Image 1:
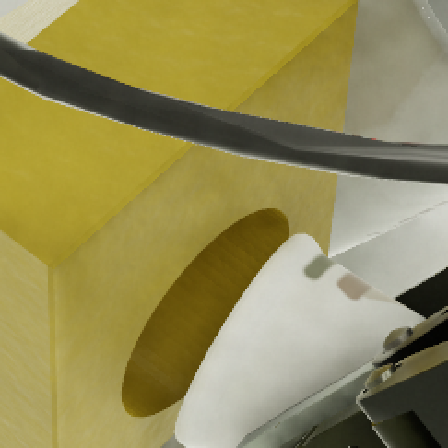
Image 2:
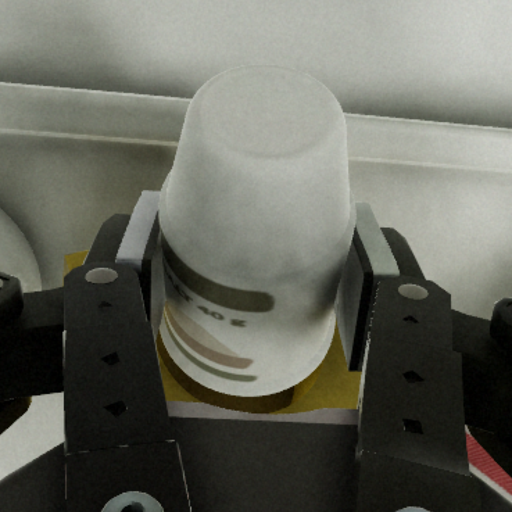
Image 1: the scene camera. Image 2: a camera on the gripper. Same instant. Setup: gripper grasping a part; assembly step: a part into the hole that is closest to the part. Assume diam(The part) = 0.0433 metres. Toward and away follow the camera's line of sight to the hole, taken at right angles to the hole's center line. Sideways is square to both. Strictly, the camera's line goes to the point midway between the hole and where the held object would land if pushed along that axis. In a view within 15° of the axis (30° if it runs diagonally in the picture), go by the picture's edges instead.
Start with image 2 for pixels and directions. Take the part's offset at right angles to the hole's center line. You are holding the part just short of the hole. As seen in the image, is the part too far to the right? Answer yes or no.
No
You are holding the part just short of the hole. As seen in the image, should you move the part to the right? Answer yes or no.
Yes
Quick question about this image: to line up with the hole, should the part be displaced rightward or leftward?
It should be displaced rightward.
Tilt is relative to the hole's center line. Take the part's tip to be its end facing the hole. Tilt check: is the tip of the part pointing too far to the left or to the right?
right
